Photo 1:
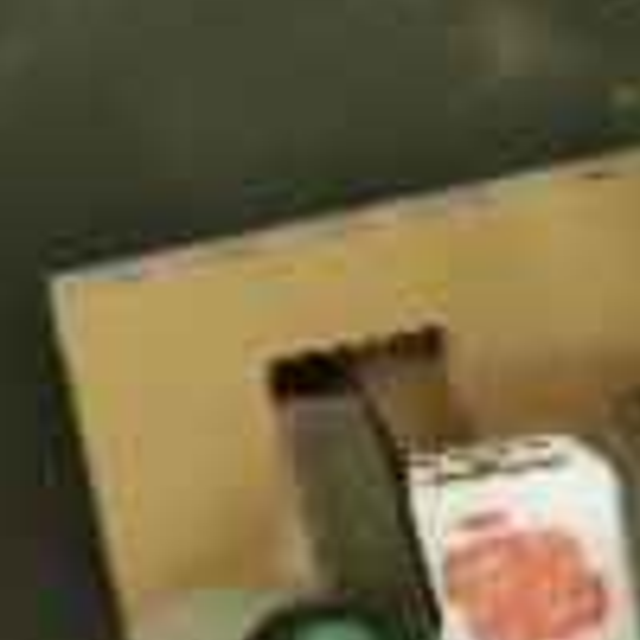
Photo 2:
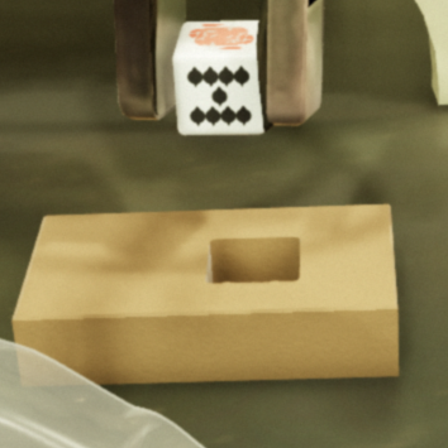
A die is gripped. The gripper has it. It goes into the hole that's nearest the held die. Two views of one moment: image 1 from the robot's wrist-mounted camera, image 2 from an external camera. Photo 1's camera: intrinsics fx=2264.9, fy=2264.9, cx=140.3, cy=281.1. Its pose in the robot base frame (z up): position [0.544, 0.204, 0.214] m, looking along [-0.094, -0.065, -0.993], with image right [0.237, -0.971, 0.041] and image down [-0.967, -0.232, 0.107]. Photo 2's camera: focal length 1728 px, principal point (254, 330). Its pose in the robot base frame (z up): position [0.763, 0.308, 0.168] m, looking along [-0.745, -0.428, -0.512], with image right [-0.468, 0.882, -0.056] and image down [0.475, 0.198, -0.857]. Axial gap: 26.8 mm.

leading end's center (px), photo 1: (486, 545)
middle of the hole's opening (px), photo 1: (378, 436)
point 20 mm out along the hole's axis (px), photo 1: (414, 479)
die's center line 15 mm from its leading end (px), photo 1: (525, 586)
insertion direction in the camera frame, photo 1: [-0.04, -0.11, 0.99]
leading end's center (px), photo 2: (226, 117)
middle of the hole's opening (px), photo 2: (253, 259)
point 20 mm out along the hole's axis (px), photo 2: (247, 162)
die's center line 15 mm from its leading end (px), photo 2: (220, 40)
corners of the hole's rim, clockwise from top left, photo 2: (210, 239), (300, 236), (299, 281), (204, 284)
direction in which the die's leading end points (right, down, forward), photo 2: [0.06, 0.85, 0.53]
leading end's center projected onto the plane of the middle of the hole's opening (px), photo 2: (235, 248)
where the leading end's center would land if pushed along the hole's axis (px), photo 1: (429, 479)

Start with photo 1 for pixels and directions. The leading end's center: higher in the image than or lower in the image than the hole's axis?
lower

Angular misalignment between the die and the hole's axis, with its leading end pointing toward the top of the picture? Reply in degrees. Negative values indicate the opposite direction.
-1

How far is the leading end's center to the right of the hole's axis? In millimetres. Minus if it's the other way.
5

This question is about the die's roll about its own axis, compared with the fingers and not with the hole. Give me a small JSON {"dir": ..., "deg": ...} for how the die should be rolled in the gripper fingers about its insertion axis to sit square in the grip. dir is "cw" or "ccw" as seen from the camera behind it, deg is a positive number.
{"dir": "cw", "deg": 8}

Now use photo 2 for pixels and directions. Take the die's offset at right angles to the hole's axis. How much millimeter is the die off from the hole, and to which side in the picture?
3 mm to the left

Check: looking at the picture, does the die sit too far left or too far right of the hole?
Too far left

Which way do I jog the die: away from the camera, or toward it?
toward

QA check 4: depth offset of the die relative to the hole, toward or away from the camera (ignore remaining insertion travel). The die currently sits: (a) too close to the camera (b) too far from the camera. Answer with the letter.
b
